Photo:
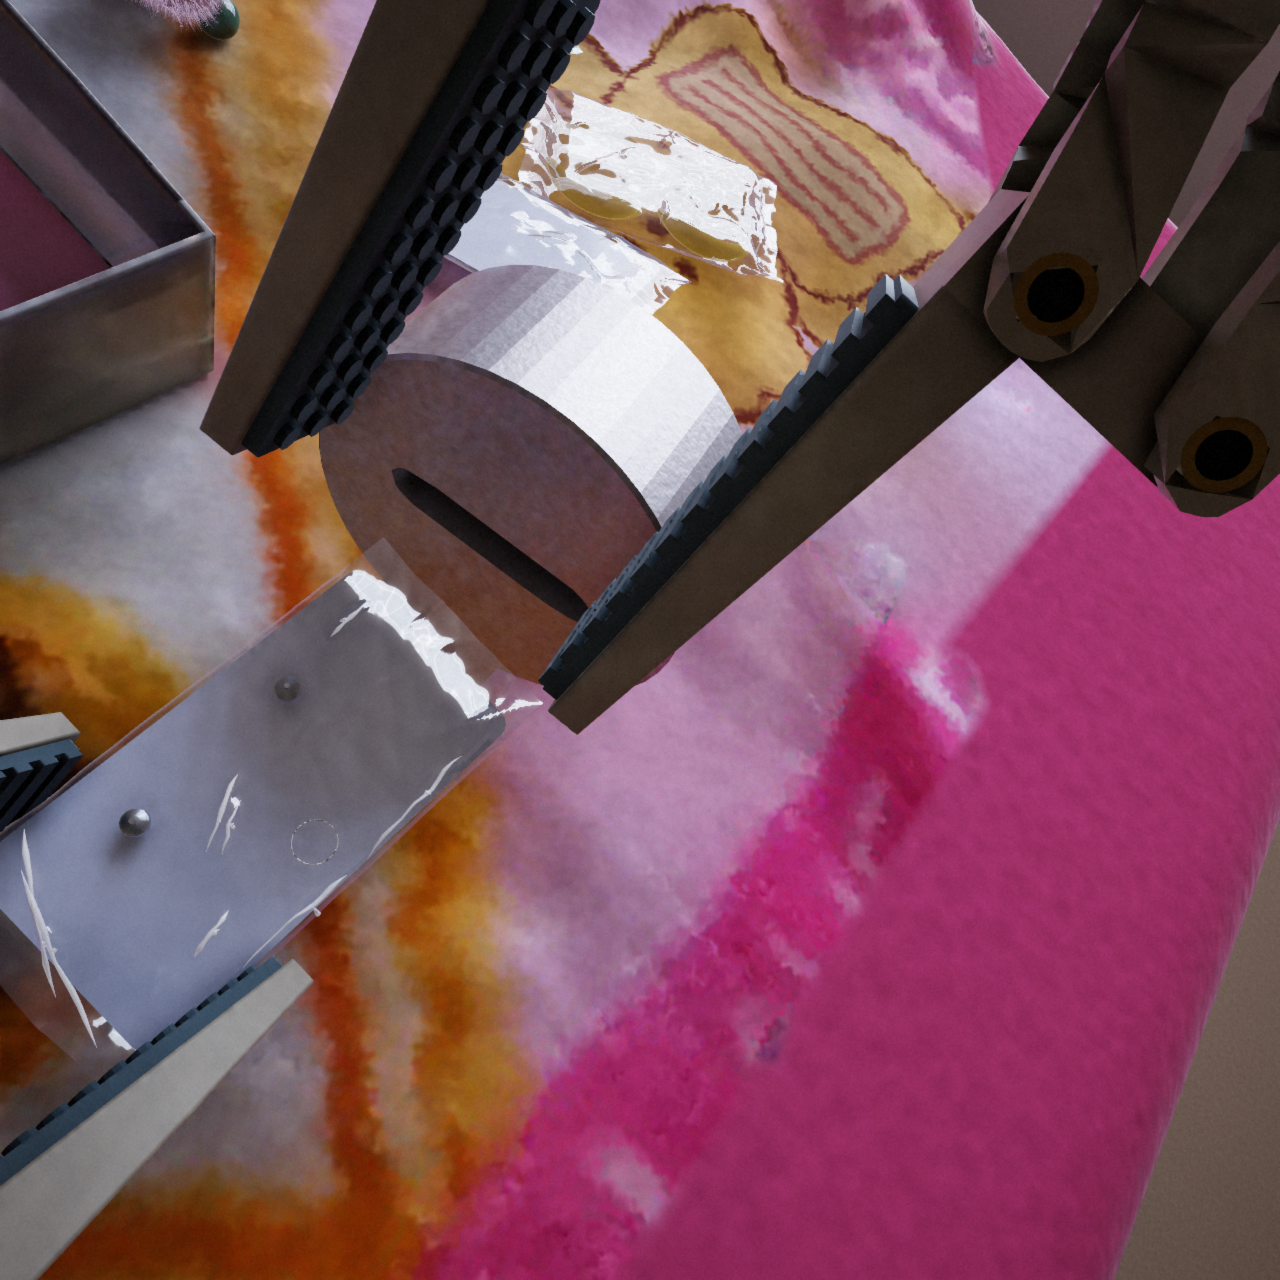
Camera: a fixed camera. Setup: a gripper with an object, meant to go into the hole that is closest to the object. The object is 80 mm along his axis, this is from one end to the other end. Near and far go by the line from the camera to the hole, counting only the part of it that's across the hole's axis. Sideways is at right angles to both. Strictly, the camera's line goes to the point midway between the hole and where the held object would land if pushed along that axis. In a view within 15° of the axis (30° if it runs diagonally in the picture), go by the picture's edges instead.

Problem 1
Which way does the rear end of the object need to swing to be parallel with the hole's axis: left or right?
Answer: Right
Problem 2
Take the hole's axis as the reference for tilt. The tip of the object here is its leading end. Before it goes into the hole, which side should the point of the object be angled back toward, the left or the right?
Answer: It should be angled back toward the left.
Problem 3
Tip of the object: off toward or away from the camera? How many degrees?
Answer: Toward, 13°
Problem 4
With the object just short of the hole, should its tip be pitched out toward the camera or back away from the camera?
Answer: Back away from the camera
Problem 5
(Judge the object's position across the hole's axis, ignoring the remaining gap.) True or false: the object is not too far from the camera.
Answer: False
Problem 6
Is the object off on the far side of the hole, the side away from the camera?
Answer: Yes
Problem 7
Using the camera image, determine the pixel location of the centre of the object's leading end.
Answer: x=463, y=620
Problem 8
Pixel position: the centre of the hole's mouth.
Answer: x=492, y=547
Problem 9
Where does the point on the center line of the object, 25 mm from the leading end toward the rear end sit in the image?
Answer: x=343, y=720
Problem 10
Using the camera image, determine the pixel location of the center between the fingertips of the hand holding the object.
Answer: x=138, y=895
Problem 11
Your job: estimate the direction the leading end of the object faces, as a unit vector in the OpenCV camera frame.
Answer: [0.67, -0.63, 0.40]
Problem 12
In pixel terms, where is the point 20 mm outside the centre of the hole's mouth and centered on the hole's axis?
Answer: x=419, y=631
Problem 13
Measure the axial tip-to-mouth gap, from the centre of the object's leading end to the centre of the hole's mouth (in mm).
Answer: 7.8
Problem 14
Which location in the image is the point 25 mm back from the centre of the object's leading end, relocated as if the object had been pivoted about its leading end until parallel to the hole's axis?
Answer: x=370, y=731
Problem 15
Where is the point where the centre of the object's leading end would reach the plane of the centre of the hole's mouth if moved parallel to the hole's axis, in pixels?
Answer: x=489, y=589
